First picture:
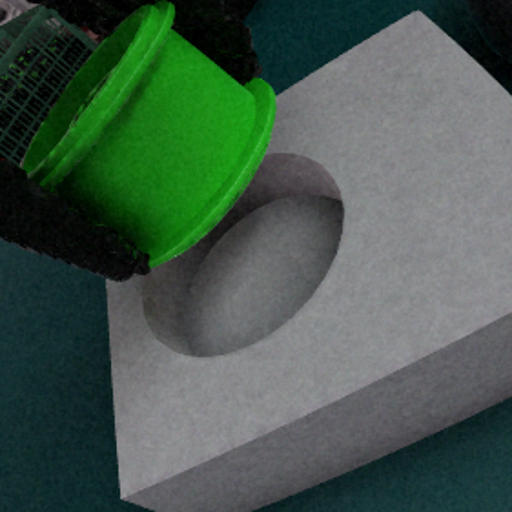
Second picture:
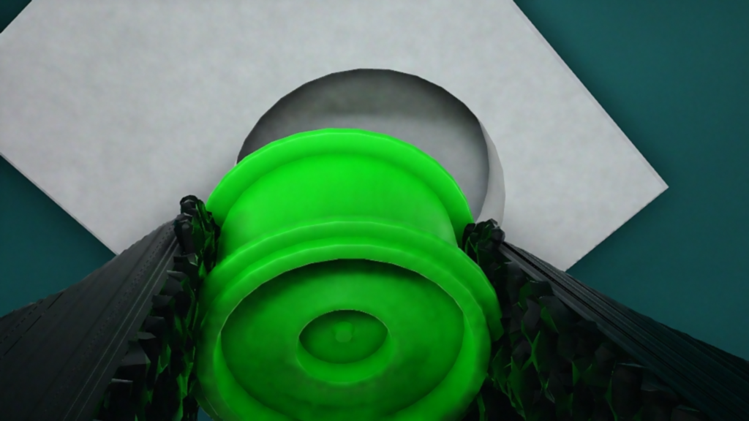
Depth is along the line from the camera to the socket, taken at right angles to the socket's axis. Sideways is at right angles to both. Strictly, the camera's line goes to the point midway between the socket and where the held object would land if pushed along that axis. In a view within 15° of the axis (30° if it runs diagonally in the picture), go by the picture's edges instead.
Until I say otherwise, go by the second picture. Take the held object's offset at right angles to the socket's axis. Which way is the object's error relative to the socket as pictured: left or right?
Left
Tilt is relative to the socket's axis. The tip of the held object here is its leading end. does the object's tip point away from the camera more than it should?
no
